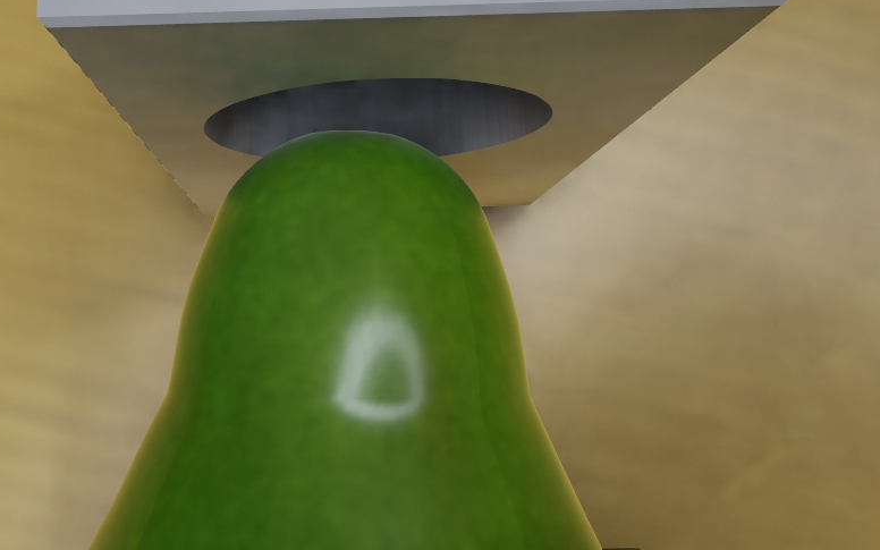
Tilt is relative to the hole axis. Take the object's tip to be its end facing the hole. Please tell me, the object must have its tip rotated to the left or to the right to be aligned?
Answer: To the left.
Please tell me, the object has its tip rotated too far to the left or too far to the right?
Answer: Too far to the right.
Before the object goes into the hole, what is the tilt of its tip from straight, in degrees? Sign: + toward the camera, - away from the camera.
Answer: +6°
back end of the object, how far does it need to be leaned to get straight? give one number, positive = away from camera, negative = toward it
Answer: -6°
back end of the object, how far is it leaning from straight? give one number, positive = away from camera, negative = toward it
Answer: +6°
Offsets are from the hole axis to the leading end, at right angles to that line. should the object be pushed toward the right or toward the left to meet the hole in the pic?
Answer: toward the right
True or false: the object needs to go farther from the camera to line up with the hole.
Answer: True
